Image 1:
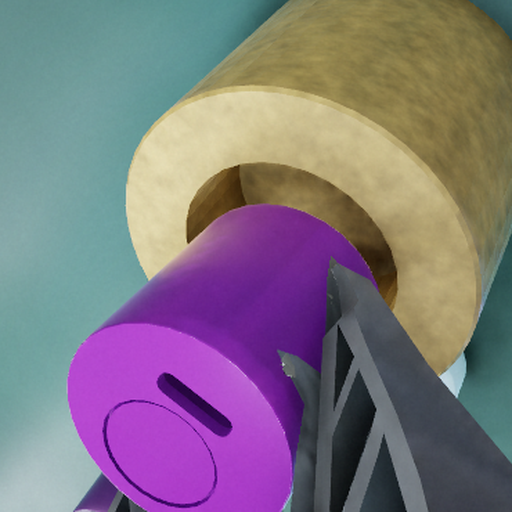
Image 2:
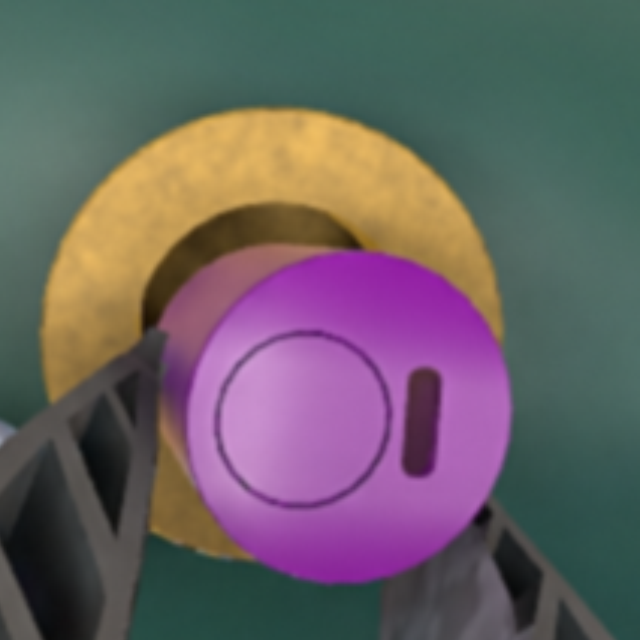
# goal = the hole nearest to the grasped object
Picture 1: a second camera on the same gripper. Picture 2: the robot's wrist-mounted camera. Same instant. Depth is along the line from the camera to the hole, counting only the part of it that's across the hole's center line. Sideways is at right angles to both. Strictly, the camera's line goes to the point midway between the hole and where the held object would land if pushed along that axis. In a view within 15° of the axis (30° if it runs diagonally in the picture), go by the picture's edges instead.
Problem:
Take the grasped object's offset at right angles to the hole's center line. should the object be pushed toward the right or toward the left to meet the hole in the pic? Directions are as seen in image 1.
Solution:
toward the left
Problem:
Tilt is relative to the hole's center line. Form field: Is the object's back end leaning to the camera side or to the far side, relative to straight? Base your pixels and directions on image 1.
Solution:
The back end leans 8° to the camera side.
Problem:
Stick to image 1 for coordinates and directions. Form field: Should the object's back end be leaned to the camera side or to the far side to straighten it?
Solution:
The back end should be leaned 8° to the far side.
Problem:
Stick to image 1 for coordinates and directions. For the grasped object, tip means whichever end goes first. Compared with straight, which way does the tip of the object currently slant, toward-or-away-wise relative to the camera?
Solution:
Away from the camera
